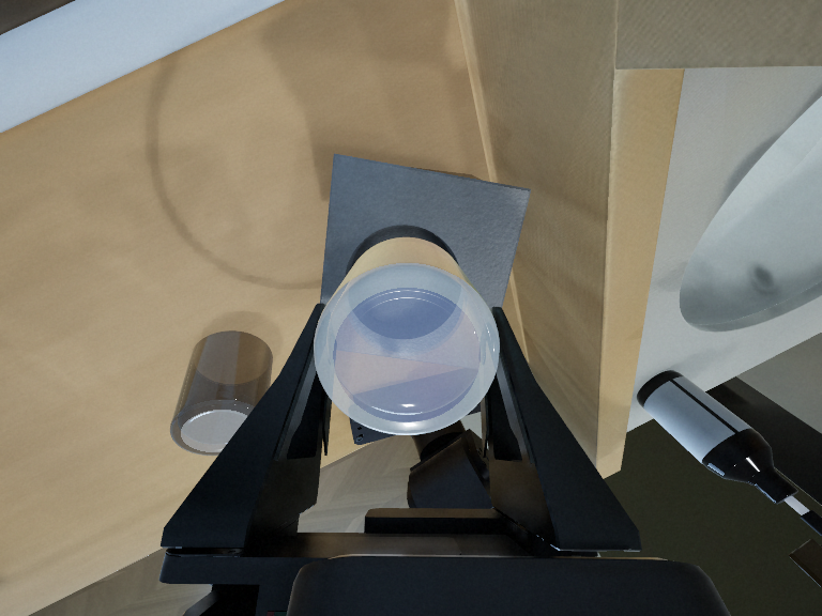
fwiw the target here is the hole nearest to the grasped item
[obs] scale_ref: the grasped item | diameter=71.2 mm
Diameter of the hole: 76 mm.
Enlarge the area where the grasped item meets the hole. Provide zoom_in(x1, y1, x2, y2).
zoom_in(280, 180, 500, 400)
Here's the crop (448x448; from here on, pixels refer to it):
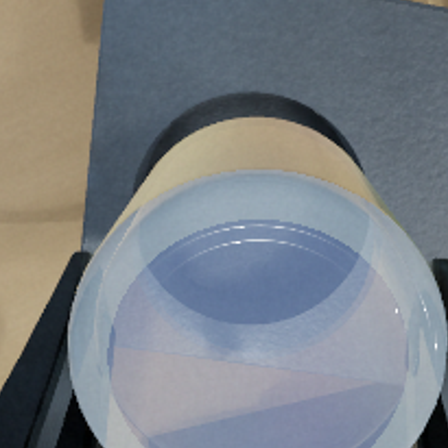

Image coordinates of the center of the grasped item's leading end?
[256, 244]

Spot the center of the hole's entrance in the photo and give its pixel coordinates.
[251, 214]

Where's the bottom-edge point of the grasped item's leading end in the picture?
[257, 359]

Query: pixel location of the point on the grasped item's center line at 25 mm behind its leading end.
[257, 270]

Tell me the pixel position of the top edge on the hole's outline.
[250, 92]

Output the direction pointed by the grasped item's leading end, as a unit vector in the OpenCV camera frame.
[-0.02, -0.28, 0.96]

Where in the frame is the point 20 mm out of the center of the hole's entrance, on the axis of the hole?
[251, 228]

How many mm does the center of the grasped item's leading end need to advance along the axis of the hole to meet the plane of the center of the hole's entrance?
Can't tell exactly when looking along the axis: about 7 to 30 mm. A side view would settle it.

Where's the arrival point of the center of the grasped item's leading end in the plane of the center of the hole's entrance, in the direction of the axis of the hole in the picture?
[255, 223]

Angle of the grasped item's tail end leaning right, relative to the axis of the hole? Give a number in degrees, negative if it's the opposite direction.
-1

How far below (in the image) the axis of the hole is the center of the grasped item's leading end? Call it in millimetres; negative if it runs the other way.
3.2
